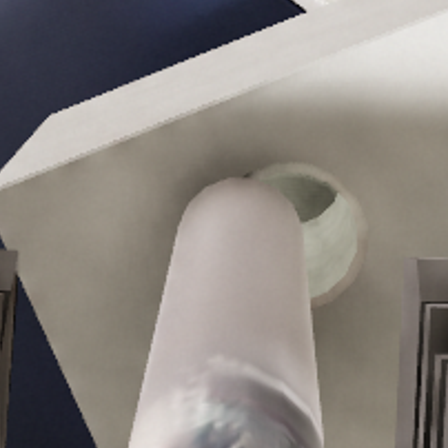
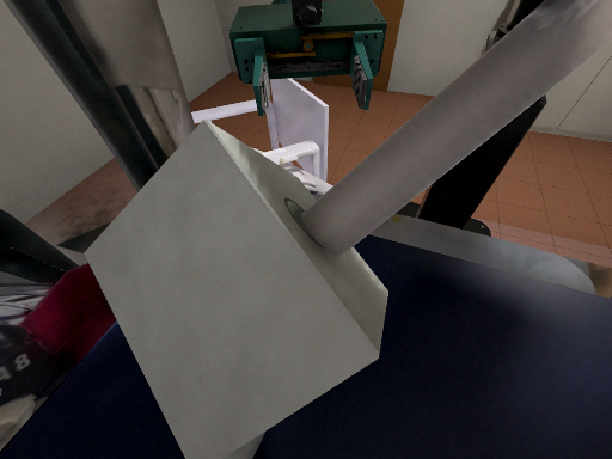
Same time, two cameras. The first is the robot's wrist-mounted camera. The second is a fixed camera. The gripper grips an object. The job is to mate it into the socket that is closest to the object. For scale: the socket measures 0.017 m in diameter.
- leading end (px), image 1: x=240, y=238
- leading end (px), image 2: x=320, y=235
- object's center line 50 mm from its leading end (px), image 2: x=480, y=102
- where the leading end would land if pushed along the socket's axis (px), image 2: x=316, y=238
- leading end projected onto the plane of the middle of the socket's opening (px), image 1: x=240, y=235
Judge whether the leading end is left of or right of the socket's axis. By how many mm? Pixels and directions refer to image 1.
left, 6.3 mm
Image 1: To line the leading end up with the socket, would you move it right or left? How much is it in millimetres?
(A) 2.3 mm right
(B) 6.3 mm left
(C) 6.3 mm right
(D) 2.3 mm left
C
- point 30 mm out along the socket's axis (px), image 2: x=391, y=152
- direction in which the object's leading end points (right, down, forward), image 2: [-0.74, 0.63, 0.22]
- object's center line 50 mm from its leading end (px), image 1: x=231, y=387
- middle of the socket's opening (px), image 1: x=290, y=237
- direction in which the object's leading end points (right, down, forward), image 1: [0.02, -0.23, 0.97]
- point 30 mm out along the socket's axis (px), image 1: x=292, y=312
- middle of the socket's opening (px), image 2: x=307, y=223
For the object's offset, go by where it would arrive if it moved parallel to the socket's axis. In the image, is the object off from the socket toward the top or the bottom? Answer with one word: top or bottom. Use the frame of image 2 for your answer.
bottom
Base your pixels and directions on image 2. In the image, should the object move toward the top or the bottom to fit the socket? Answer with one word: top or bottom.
top
